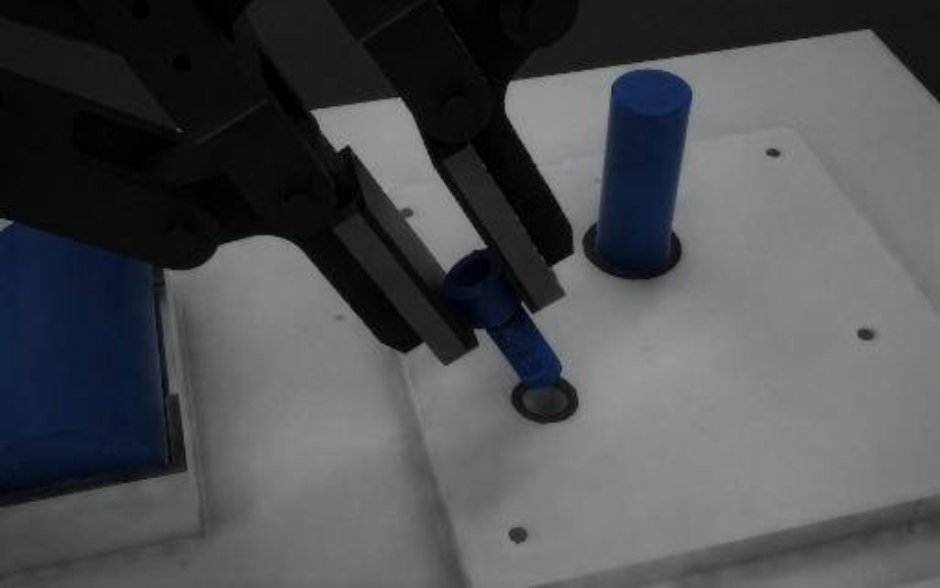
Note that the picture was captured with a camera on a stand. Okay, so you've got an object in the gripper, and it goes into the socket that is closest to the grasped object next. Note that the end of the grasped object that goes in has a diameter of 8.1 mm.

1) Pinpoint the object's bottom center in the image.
(543, 374)
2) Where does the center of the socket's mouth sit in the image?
(545, 398)
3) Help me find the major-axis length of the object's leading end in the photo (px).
42 px
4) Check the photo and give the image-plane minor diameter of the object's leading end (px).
28 px
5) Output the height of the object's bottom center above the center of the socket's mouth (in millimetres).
6.4 mm
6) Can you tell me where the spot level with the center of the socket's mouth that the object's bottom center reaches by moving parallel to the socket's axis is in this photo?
(542, 397)
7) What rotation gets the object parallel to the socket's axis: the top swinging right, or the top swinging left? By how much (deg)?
right, 29°
